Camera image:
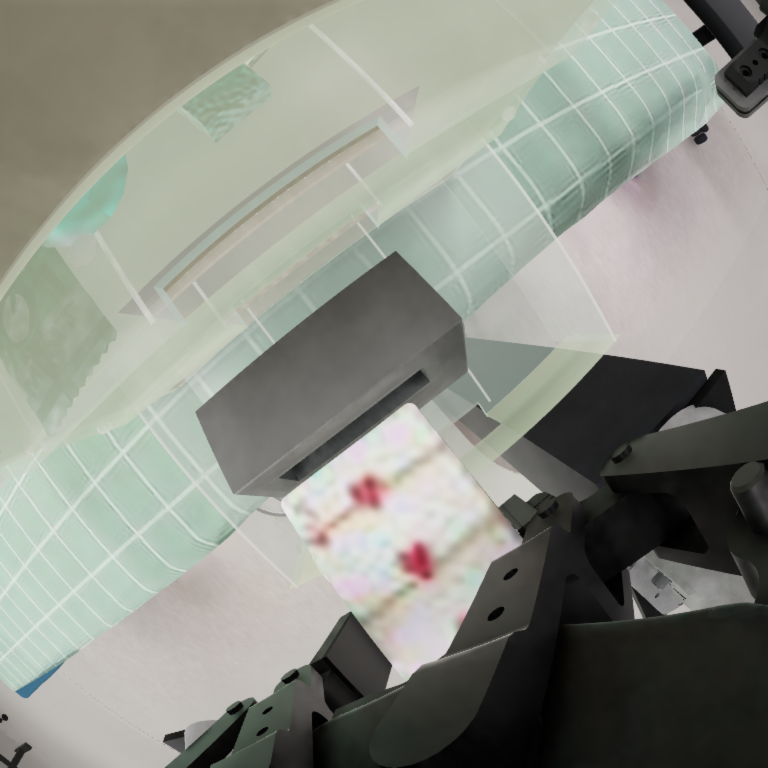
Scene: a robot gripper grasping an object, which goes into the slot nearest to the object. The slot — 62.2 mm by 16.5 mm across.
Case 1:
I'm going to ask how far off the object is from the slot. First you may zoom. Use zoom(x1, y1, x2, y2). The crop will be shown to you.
zoom(250, 270, 600, 620)
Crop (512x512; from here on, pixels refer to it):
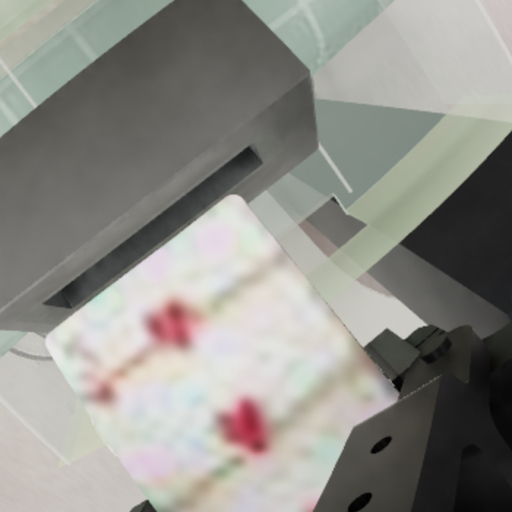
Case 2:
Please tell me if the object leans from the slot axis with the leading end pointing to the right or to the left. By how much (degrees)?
1 degree left
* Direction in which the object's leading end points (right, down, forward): [-0.58, -0.73, 0.36]
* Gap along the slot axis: 6 mm
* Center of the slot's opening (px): [155, 232]
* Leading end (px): [141, 270]
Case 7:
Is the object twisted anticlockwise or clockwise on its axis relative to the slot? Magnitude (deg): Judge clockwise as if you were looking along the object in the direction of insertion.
1 degree anticlockwise
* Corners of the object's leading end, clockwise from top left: [41, 337], [230, 188], [240, 200], [65, 337]
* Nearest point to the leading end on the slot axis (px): [168, 251]
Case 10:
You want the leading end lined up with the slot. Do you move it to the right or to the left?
Right
